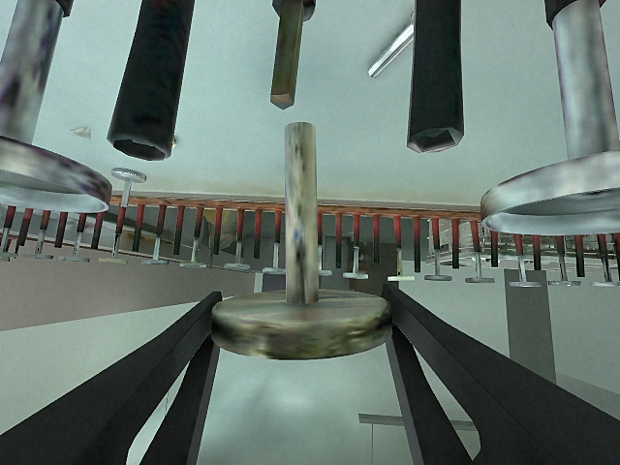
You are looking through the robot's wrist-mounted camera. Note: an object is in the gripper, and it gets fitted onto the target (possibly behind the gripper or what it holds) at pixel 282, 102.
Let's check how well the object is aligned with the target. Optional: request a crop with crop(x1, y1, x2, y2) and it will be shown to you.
crop(240, 80, 380, 220)
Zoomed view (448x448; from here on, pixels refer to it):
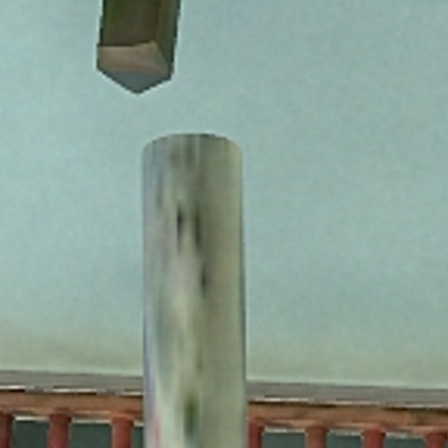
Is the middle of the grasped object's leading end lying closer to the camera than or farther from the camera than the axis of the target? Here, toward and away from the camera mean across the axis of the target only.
farther
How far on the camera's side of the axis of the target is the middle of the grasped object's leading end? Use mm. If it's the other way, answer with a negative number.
-13.6
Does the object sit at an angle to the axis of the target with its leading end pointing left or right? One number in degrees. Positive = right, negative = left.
-4.6
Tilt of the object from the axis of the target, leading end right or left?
left
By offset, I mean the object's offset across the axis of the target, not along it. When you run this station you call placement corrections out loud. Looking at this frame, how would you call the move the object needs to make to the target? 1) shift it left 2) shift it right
1
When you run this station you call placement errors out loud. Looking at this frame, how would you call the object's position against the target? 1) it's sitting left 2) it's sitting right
2
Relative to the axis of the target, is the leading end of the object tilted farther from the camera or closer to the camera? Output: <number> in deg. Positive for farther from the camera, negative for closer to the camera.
-6.3
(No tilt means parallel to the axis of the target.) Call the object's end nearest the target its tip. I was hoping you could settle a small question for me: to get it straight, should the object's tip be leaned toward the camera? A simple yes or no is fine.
No
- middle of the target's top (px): (134, 71)
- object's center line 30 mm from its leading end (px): (195, 399)
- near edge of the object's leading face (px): (195, 132)
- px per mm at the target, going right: 9.4
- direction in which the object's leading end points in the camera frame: [-0.02, -1.00, 0.06]
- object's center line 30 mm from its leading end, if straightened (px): (176, 392)
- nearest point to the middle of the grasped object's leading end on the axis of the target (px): (134, 81)
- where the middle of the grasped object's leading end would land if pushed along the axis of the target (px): (192, 147)
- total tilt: 7.8 degrees
